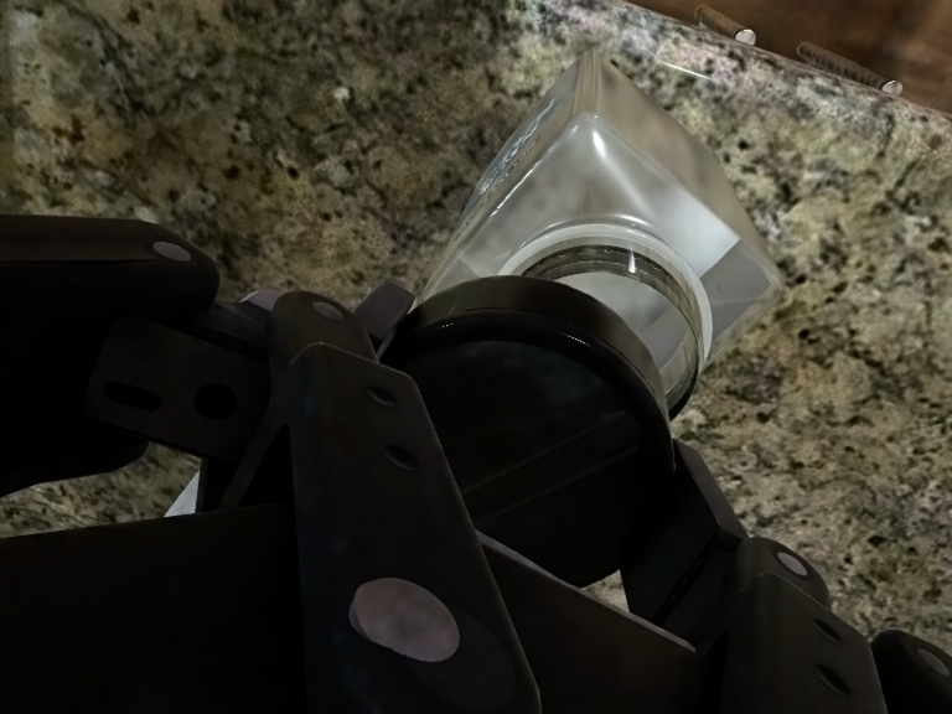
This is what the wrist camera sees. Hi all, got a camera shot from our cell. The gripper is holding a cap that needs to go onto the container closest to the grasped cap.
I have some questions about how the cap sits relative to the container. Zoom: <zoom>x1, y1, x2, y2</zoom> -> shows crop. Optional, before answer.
<zoom>210, 10, 760, 560</zoom>
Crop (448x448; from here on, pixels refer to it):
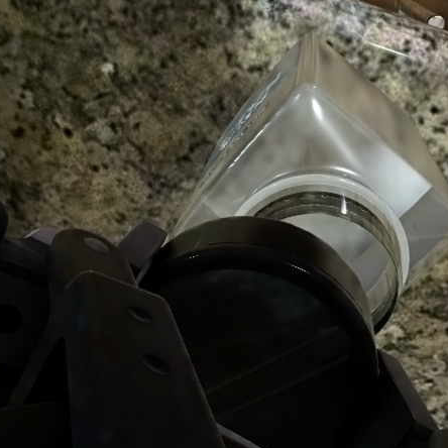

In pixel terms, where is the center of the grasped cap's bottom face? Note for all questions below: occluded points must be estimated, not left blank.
(249, 328)

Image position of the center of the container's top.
(312, 290)

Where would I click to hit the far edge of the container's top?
(304, 361)

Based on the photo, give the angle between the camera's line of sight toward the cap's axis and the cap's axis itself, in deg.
30.0°

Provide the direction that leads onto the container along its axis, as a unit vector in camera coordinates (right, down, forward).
[0.14, -0.48, 0.86]

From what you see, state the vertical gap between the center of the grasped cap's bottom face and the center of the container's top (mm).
31.7 mm

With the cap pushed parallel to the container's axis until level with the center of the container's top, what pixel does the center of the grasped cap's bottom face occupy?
(260, 265)

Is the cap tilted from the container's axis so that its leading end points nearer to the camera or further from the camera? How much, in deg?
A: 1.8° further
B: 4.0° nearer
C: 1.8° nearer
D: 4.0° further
D

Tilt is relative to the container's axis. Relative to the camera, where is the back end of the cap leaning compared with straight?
Toward the camera

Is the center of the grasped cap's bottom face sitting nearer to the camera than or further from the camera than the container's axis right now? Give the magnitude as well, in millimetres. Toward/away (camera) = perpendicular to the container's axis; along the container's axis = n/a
nearer, 6.5 mm

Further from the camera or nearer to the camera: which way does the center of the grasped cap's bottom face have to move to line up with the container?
further

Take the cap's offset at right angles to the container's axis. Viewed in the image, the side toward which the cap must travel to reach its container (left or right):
Right

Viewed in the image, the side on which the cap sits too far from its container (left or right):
Left
